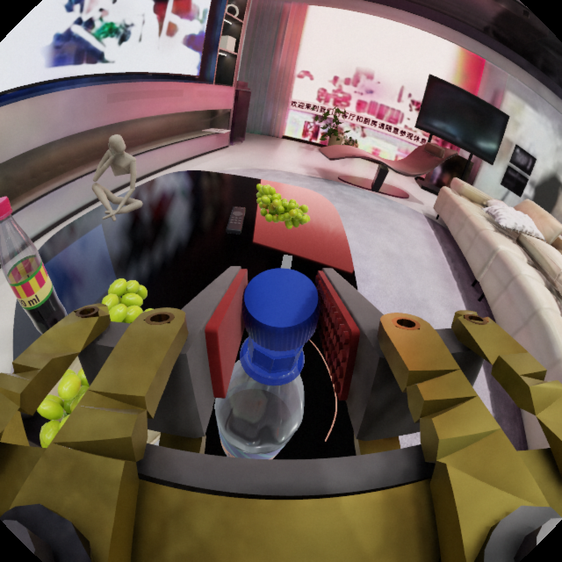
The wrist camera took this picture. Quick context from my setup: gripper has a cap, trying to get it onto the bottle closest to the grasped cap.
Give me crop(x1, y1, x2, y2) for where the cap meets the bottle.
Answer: crop(220, 280, 330, 390)
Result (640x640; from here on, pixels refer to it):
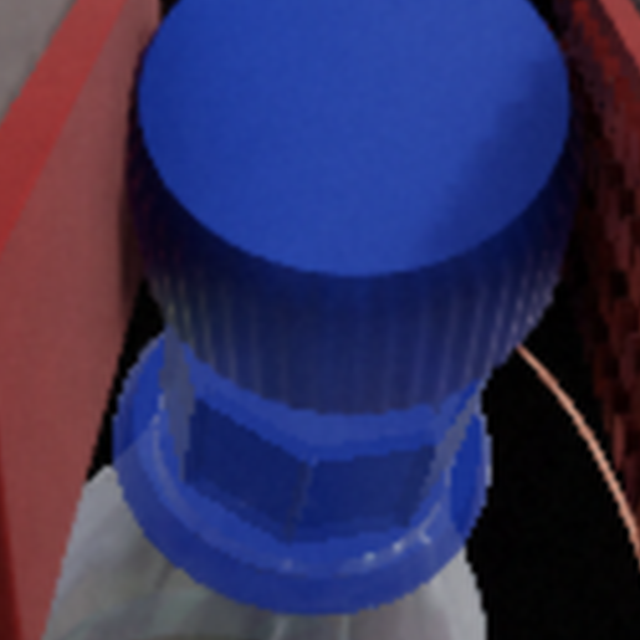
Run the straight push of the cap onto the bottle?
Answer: No. Swing the cap's tail end 7° right and 11° to the far side, pivoting on its lower end. Shift the cap 1.7 mm to the near side. Then guide it straight on.
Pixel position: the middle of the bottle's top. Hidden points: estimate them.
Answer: (333, 326)
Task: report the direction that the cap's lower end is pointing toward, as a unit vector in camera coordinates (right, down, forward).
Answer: [-0.01, 0.65, 0.76]
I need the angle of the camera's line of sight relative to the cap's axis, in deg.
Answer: 32
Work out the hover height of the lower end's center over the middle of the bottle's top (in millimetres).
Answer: 10.0
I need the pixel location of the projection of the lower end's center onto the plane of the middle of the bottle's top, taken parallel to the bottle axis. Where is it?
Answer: (331, 307)
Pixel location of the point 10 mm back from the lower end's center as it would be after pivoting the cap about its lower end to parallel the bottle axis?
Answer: (376, 125)
